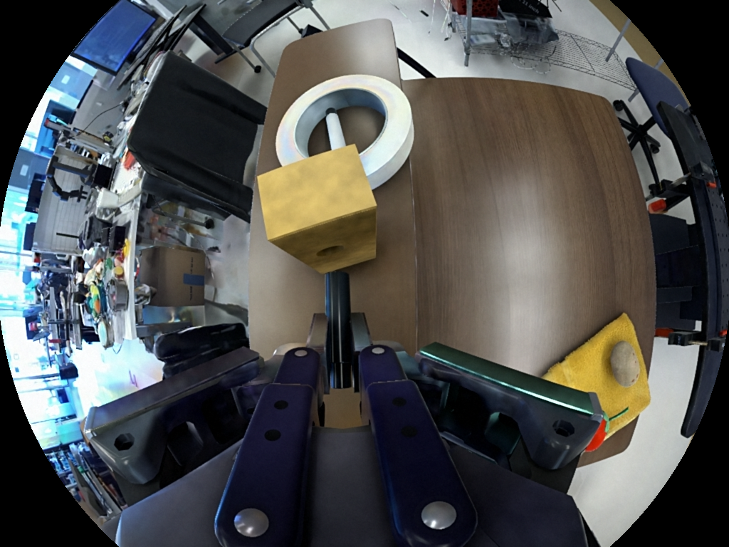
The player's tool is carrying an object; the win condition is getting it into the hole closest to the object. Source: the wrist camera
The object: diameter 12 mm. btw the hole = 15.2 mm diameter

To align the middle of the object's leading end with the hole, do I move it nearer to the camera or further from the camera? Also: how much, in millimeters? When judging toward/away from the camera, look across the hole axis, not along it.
2 mm further
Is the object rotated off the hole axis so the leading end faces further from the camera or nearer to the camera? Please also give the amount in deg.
10 degrees further
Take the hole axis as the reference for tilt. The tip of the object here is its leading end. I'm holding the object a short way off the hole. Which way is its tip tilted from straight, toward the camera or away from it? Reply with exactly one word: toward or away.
away
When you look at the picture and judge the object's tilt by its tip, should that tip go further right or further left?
The tip should go further left.
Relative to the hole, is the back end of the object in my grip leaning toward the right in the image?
No
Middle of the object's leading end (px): (337, 275)
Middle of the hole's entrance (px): (330, 251)
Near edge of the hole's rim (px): (329, 247)
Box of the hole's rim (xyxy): [316, 245, 344, 256]
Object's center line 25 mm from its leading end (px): (338, 326)
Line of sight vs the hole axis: 75 degrees
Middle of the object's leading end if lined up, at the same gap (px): (337, 275)
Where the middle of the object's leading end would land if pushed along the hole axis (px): (330, 249)
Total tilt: 17 degrees
